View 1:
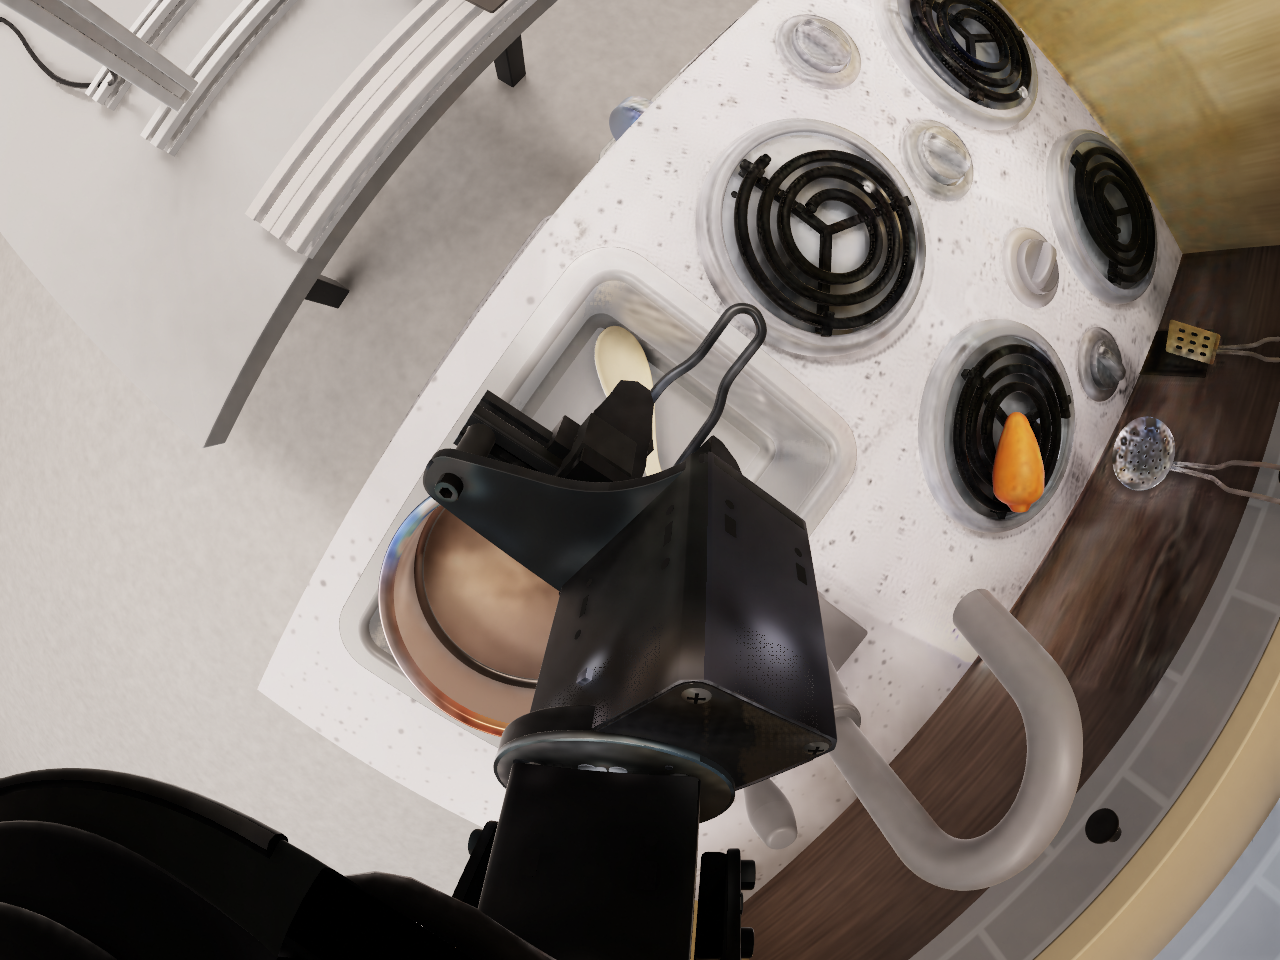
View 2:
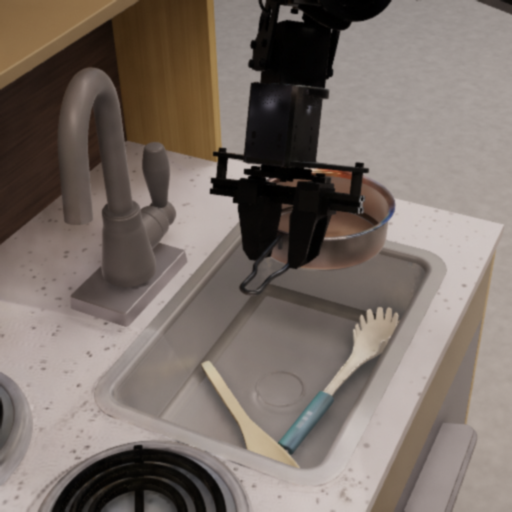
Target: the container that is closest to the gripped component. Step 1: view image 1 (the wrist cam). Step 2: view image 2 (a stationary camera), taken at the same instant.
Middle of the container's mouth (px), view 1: (594, 552)
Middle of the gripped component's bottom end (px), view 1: (536, 582)
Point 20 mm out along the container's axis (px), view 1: (596, 564)
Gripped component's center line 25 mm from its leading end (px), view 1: (530, 615)
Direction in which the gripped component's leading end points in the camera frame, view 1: [-0.09, -0.26, 0.96]
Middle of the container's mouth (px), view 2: (282, 323)
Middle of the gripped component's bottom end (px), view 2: (320, 238)
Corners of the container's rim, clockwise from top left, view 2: (257, 215), (434, 261), (317, 476), (102, 396)
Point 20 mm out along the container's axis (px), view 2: (281, 303)
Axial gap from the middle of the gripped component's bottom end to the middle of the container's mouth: 87 mm
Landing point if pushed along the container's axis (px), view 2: (318, 333)
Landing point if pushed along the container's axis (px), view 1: (546, 521)
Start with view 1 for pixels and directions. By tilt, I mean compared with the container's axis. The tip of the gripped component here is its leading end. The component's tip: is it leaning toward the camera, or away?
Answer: toward
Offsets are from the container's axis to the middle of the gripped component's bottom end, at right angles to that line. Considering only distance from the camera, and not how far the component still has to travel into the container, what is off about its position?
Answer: It is too close to the camera
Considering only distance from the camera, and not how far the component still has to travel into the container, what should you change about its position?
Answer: Move it farther from the camera
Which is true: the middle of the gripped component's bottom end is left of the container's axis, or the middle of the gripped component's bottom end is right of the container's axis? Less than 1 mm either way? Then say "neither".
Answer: Left
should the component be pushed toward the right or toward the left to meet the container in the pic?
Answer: toward the right
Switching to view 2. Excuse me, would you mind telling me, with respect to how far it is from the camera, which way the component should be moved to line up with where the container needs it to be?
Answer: Farther from the camera
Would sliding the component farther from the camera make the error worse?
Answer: No
